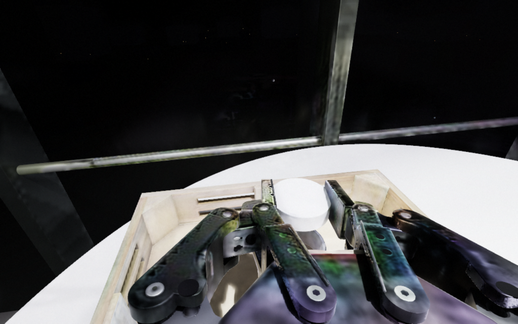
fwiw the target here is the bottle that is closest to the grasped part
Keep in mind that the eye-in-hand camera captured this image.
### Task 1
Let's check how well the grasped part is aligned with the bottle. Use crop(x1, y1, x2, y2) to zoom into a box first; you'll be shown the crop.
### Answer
crop(240, 180, 370, 310)
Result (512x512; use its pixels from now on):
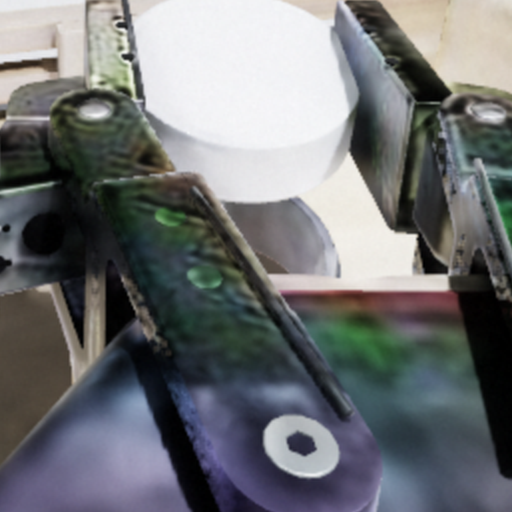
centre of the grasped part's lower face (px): [231, 113]
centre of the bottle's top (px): [232, 244]
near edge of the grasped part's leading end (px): [221, 201]
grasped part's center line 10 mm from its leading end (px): [237, 68]
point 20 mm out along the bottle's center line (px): [241, 158]
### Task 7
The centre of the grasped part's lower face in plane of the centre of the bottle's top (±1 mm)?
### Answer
no
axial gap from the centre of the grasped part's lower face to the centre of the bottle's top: 1.92 cm
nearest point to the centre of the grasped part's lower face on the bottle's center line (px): [240, 161]
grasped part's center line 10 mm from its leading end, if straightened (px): [235, 68]
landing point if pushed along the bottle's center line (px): [223, 194]
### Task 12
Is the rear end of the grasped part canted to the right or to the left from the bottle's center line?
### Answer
right
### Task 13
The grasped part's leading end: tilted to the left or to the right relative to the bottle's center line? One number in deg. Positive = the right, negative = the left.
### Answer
-2
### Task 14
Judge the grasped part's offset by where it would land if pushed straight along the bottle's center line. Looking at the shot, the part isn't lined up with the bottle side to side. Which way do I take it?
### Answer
Right
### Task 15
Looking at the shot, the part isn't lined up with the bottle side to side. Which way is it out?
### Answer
Left
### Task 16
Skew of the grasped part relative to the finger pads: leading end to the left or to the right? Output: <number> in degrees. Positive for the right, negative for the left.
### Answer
0
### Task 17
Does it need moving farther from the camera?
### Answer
No.
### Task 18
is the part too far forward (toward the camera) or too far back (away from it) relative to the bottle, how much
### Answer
too far back, 11.0 mm
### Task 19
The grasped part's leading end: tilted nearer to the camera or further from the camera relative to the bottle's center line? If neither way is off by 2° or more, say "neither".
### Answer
neither
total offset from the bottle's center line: 1.12 cm
